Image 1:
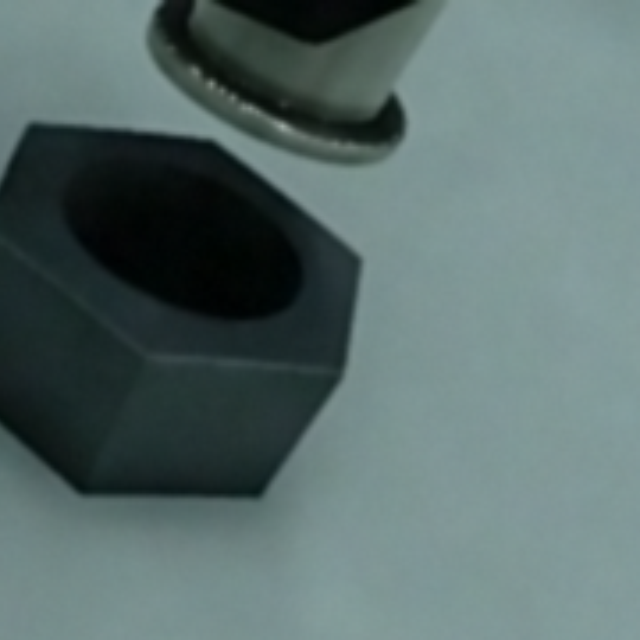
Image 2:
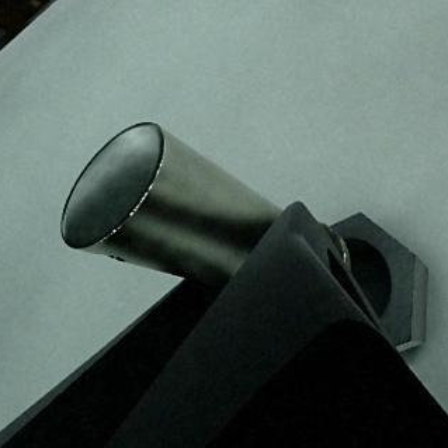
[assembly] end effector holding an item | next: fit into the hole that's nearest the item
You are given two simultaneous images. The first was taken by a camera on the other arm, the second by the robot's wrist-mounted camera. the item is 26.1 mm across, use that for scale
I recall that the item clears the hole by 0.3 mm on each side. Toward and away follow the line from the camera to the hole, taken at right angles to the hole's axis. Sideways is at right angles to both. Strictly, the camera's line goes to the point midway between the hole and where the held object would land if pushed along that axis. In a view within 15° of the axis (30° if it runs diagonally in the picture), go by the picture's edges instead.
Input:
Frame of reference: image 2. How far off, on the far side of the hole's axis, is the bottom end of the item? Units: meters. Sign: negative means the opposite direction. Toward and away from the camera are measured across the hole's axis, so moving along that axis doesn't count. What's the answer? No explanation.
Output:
+0.0048
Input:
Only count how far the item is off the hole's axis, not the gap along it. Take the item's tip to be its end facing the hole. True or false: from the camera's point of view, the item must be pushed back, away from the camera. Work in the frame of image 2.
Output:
False
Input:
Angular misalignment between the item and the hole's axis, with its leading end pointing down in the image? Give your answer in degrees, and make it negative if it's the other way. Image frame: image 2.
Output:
+1.3
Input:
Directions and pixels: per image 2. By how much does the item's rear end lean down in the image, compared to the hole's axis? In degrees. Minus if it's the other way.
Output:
-1.3
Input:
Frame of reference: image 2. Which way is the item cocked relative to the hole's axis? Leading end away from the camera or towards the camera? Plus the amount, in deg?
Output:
Towards, 1.1°
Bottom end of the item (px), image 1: [272, 85]
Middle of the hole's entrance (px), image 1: [185, 234]
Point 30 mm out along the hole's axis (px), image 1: [282, 28]
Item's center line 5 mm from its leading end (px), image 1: [291, 50]
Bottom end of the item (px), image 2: [308, 269]
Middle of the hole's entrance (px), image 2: [350, 281]
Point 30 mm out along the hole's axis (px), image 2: [309, 263]
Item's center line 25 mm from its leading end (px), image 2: [259, 246]
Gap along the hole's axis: 0.0206 m
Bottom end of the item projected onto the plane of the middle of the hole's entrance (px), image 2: [335, 280]
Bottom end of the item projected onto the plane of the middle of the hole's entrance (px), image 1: [207, 219]
